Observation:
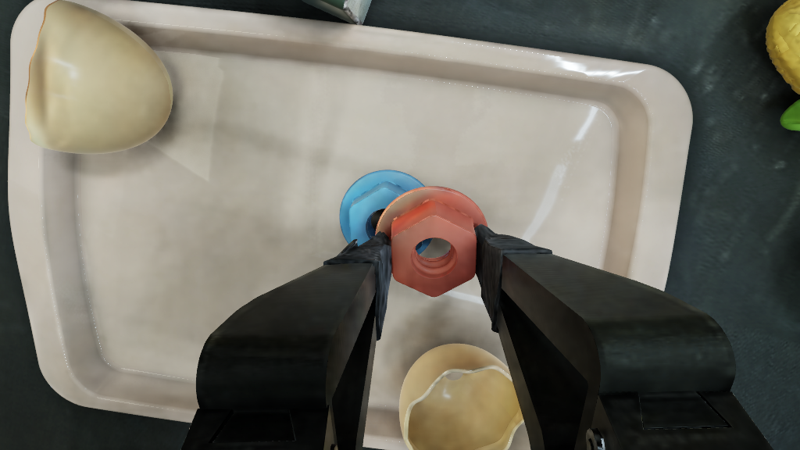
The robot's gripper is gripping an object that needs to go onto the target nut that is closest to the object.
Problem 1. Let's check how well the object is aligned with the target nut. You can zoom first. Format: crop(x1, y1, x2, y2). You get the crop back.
crop(290, 40, 560, 310)
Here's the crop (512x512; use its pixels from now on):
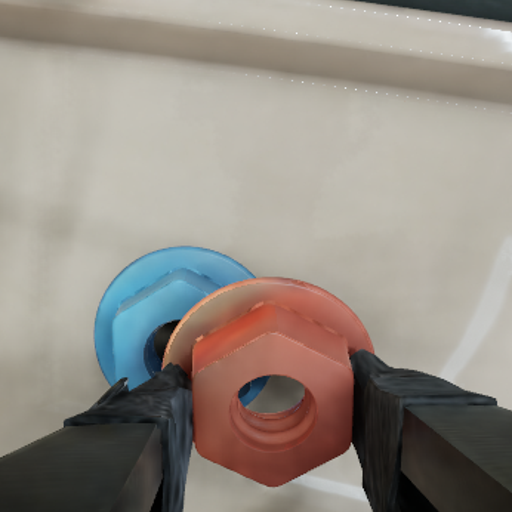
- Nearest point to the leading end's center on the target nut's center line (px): (176, 374)
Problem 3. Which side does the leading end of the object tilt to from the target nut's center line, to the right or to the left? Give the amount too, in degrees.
4° left
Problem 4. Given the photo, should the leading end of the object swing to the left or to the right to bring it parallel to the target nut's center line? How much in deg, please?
4° right
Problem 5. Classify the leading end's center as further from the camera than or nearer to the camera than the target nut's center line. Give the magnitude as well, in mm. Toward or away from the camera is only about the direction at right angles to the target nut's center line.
1.8 mm nearer
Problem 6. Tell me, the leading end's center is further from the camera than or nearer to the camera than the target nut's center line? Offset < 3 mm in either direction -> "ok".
ok
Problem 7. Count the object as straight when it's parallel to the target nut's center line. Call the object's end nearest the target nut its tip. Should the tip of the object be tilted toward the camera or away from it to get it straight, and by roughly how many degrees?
Away from the camera, 10°
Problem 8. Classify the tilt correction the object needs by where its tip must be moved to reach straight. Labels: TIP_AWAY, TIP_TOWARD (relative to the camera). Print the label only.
TIP_AWAY
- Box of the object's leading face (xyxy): [162, 274, 375, 463]
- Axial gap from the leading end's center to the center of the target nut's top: 10.3 mm
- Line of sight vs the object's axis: 27°
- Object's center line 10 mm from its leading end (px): (272, 403)
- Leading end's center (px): (268, 373)
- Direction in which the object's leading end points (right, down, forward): [0.00, -0.43, 0.90]
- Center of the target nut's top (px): (181, 356)
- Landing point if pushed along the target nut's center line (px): (267, 356)
